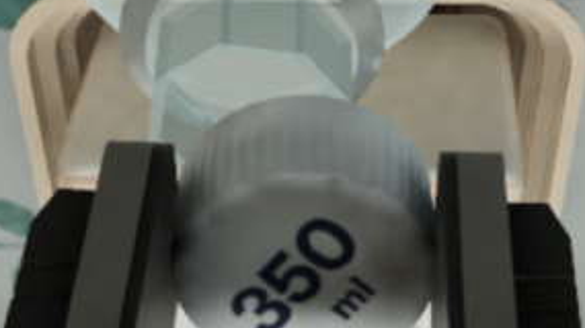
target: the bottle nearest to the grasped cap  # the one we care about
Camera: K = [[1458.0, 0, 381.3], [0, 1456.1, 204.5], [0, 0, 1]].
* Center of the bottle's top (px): (249, 122)
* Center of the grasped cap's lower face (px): (304, 197)
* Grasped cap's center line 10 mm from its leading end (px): (305, 253)
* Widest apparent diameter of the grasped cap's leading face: 253 px
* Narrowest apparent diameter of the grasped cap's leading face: 196 px
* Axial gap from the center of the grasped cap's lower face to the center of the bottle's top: 5.4 mm
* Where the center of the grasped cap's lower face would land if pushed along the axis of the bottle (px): (304, 164)

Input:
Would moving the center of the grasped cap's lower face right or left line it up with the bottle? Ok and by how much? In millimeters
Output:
Left, 6.6 mm

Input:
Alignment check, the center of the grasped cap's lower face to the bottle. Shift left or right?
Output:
Left

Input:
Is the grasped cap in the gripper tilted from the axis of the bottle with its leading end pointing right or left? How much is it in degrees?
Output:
0 degrees

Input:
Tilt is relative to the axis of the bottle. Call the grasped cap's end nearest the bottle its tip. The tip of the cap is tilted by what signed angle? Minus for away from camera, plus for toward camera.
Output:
-7°

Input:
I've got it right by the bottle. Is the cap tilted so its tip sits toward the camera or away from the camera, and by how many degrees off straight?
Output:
Tip away from the camera, 7°

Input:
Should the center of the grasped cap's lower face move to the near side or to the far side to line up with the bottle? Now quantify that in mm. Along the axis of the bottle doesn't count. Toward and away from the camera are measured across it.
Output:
Near side, 6.7 mm

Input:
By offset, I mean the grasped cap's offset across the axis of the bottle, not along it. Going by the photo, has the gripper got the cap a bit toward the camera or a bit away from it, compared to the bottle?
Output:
A bit away from the camera, 6.7 mm.
